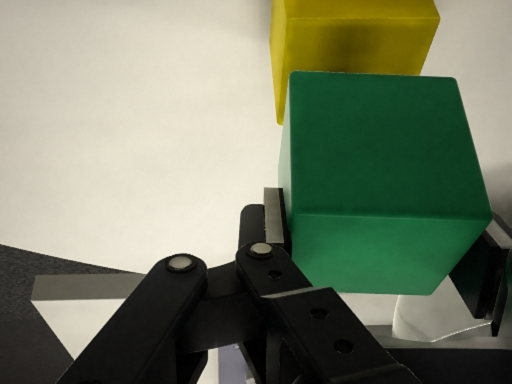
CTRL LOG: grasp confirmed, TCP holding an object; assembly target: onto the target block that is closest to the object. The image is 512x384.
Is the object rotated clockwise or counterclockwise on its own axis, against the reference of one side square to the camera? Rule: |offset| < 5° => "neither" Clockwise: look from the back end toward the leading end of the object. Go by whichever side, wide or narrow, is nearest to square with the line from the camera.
clockwise
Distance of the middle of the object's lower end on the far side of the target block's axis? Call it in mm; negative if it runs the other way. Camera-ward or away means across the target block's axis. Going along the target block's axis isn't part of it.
4.2
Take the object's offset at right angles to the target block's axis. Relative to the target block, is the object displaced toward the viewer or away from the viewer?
Away from the viewer
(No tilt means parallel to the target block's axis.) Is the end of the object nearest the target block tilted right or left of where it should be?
right
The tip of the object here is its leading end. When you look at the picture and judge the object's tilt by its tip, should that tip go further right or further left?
The tip should go further left.
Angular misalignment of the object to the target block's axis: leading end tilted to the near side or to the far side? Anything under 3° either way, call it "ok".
ok
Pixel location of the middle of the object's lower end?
(357, 126)
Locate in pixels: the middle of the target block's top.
(351, 78)
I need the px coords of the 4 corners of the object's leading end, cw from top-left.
(289, 67), (457, 74), (410, 172), (277, 167)
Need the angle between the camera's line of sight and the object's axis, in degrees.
50°
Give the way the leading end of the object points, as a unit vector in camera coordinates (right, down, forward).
[0.02, -0.83, 0.55]
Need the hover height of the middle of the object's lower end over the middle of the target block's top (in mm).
18.3 mm
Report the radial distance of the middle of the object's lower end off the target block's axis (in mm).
4.5 mm
